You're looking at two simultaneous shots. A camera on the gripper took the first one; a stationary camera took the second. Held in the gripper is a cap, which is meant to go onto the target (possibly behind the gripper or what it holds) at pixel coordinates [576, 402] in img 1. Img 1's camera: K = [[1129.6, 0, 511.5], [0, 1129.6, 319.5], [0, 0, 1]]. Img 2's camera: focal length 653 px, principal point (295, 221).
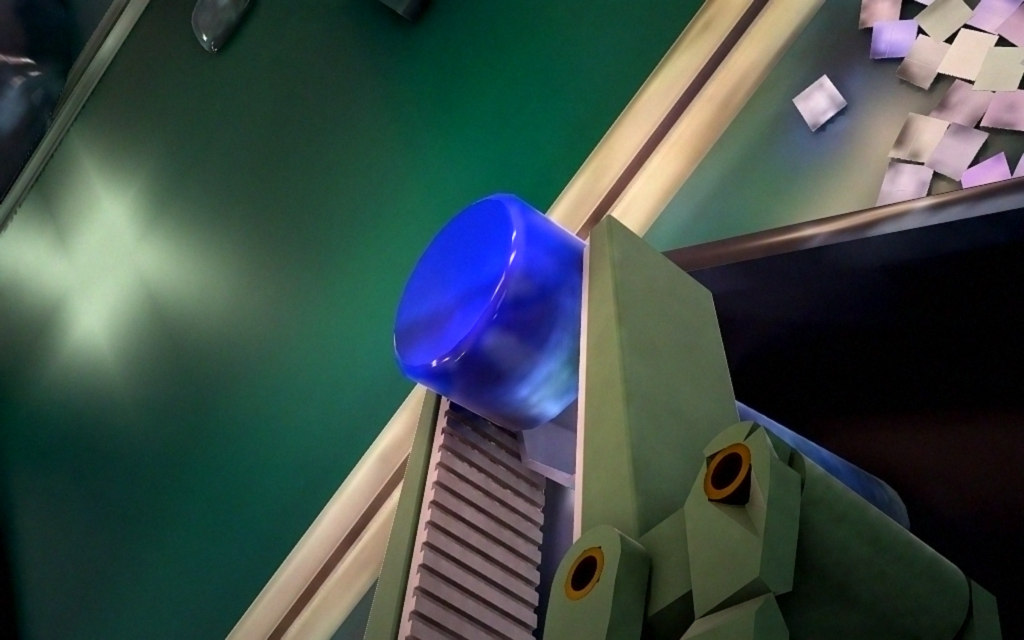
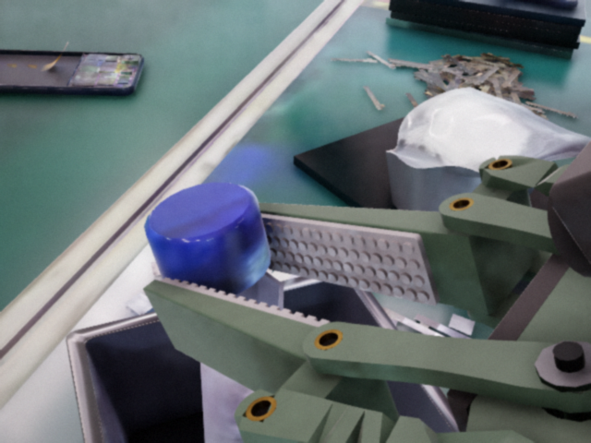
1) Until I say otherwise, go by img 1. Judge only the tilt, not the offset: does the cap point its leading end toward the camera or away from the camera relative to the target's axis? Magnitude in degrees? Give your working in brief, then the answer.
Leading end at (549, 338)
20 mm back along its center line: (459, 285)
If it were straight, that would be at (470, 298)
The difference has a component of 18.7 px away from the camera
At about 4.03 px/mm, that's 18.7 / 4.03 = 4.6 mm
Its back end leans asin(4.6 / 20) = 13° that way, so its leading end points toward the camera
So: Toward, 13°

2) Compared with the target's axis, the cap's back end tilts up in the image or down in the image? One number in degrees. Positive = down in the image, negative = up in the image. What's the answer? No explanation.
-3

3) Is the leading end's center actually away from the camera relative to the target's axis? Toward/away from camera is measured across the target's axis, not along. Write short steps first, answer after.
Img 1: leading end at (549, 338), target at (576, 402)
Img 2: leading end at (217, 266), target at (240, 295)
Let g be the gap along the axis, d the offset away from img 1's camera, and s the offset downward in img 1
s ≈ -7.7 mm
In img 1 it looks 8.6 mm out along the axis: 0.67 g + 0.74 d + 0.02 s = 8.6
In img 2 it looks -7.1 mm across the axis (right is positive): -0.99 d - 0.13 s = -7.1
Solving: g = 4.0 mm, d = 8.2 mm
So: Yes
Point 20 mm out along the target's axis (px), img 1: (497, 365)
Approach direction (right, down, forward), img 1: [0.65, 0.33, 0.68]
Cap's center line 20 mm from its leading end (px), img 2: (200, 213)
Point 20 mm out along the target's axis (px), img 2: (240, 244)
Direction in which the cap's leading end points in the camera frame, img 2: [0.18, 0.83, 0.53]
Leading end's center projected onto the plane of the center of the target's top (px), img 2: (217, 276)
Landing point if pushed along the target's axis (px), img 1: (564, 346)
